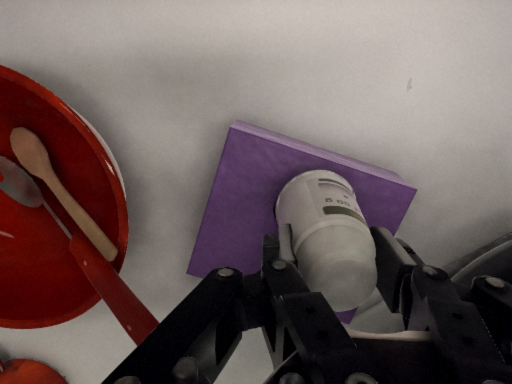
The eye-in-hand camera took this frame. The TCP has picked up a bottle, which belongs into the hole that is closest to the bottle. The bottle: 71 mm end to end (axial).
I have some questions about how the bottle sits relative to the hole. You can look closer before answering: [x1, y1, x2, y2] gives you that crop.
[160, 70, 410, 320]
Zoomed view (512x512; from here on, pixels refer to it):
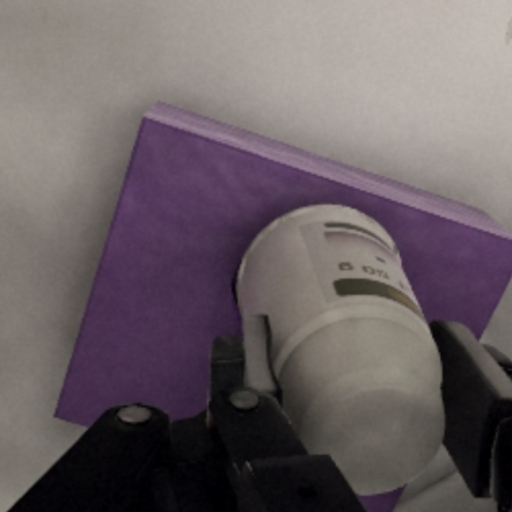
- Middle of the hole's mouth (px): (311, 300)
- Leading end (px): (318, 283)
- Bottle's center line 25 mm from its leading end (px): (332, 325)
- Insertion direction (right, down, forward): [0.06, -0.31, 0.95]
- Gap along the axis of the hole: 4.4 mm
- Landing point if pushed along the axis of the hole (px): (316, 277)

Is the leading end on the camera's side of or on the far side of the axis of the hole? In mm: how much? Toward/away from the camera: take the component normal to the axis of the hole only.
6.3 mm to the camera's side

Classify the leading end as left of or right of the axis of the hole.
Right

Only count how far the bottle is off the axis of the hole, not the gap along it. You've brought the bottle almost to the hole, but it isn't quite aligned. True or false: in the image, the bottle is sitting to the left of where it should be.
False

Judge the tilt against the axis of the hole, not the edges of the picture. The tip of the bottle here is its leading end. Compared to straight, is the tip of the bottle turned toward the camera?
Yes

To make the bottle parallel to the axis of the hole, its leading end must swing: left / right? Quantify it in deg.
1 degree right
